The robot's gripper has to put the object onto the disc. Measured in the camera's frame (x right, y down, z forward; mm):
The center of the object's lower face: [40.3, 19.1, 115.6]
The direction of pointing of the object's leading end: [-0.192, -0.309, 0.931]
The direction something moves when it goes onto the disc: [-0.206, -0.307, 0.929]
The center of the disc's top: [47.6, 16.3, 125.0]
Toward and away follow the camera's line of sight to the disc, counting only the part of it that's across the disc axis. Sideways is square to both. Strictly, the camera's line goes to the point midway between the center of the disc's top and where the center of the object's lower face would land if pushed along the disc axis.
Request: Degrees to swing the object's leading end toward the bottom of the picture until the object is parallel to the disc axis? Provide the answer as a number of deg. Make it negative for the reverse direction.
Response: +0.6

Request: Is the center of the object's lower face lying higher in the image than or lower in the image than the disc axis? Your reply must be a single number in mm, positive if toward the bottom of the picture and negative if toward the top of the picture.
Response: +5.6

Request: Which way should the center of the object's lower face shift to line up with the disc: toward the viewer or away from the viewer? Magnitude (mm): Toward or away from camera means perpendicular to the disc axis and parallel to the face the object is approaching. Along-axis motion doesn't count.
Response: 7.3 mm away

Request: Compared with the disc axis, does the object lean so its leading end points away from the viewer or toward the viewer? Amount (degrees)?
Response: 0.6° away
